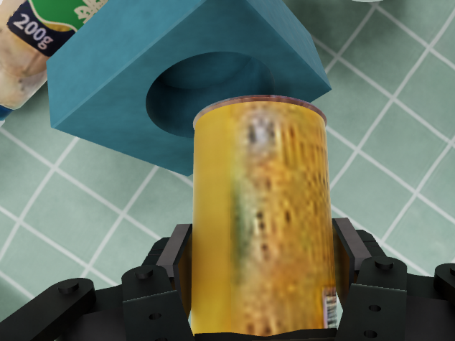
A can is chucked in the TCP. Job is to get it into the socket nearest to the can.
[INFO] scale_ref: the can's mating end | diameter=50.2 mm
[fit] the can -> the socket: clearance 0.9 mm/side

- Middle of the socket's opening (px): (212, 100)
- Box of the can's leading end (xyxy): [193, 93, 326, 146]
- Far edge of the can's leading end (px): (265, 146)
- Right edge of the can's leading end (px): (326, 121)
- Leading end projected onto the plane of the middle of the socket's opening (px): (248, 86)
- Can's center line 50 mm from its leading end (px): (262, 256)
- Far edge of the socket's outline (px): (224, 134)
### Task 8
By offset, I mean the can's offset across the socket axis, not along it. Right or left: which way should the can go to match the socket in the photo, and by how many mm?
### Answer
Left, 15.4 mm
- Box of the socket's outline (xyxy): [145, 51, 275, 138]
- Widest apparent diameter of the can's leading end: 133 px
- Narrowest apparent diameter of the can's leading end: 53 px
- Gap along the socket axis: 18.0 mm
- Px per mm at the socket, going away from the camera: 1.6
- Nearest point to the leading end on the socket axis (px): (221, 138)
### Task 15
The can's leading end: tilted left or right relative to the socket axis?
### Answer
Right
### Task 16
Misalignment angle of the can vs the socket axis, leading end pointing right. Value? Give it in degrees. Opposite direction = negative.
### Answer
14
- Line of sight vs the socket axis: 53 degrees
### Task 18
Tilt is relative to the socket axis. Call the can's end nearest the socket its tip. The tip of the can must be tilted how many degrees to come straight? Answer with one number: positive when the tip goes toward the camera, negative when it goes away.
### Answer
-10°
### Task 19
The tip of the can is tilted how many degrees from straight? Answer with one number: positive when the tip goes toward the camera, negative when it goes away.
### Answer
+10°
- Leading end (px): (260, 124)
